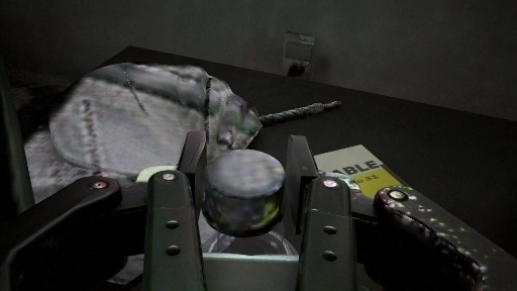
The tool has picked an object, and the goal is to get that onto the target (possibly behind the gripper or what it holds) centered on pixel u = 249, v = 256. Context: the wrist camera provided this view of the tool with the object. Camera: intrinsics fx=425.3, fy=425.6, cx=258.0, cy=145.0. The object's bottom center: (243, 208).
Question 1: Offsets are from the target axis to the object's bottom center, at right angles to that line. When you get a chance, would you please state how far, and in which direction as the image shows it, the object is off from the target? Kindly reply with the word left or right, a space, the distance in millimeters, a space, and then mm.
left 3.5 mm
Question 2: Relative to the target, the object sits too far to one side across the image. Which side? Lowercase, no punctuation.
left
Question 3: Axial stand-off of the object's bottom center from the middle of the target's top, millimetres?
19.9 mm
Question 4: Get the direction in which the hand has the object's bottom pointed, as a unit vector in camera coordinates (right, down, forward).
[-0.06, 0.82, 0.56]
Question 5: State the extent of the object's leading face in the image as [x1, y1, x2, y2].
[201, 181, 284, 239]
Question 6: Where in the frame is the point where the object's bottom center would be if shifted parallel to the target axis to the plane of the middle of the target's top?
(241, 244)
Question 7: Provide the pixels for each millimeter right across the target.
2.5
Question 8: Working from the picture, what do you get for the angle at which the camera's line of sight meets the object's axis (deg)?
47 degrees
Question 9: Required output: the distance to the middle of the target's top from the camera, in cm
17.6 cm
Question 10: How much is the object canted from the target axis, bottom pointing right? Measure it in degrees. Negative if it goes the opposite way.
0
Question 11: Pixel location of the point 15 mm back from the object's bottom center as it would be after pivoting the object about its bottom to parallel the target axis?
(244, 177)
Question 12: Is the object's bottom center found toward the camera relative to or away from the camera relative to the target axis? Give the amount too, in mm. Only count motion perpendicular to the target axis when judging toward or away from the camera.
Away, 6.1 mm
